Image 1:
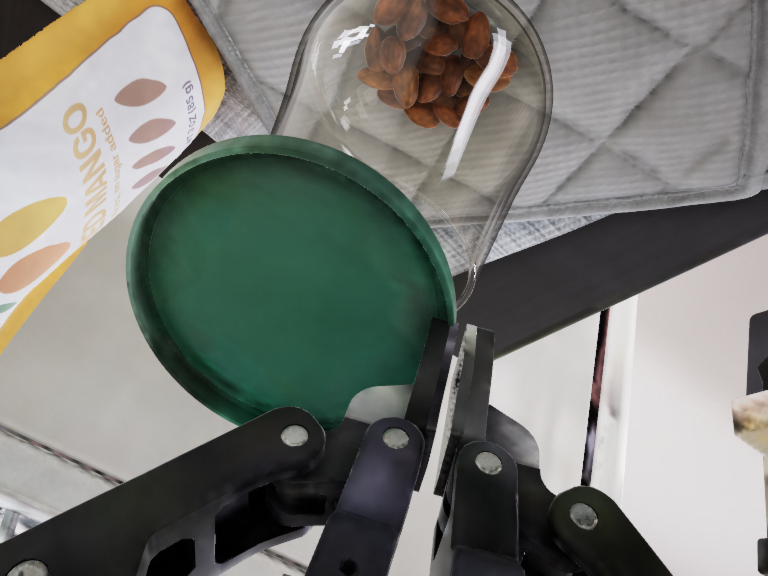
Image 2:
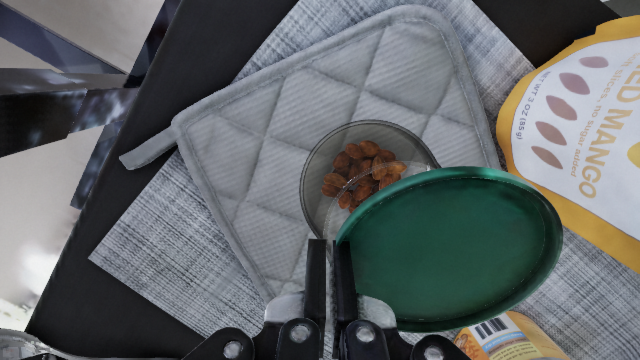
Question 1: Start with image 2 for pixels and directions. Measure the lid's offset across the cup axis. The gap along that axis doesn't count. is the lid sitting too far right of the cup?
yes
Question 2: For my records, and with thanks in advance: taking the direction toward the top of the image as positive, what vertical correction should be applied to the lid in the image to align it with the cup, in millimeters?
+1.5 mm
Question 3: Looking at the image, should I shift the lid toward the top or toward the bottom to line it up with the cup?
Shift it toward the top of the image.
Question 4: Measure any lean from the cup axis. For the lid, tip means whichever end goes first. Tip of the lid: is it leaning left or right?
Right.
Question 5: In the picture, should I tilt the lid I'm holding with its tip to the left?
Yes
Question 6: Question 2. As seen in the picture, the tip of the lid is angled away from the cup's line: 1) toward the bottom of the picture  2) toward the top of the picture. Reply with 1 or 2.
2
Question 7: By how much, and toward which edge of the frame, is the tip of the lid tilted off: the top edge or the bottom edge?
22° toward the top edge
